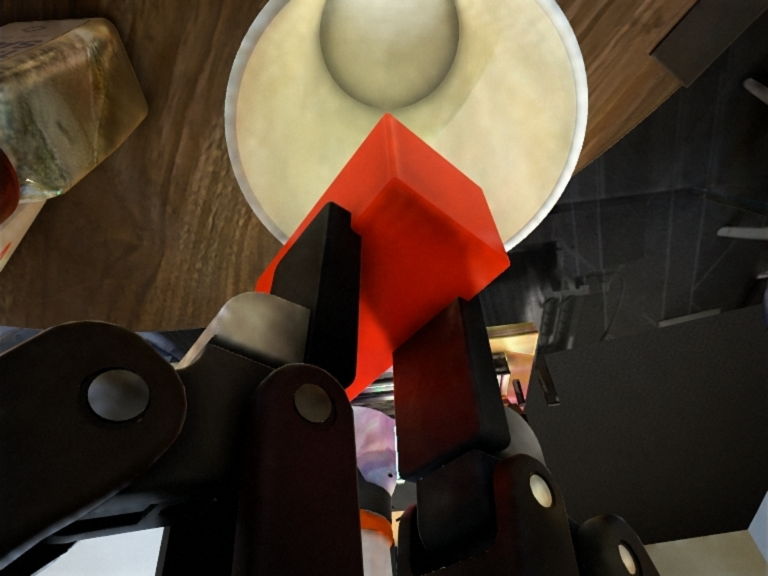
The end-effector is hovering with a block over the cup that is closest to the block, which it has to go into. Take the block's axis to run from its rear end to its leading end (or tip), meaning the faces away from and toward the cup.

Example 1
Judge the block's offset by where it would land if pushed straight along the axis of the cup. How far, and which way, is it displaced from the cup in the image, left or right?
12.5 mm left
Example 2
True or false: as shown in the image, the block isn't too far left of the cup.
False
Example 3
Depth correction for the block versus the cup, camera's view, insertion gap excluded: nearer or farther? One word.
nearer
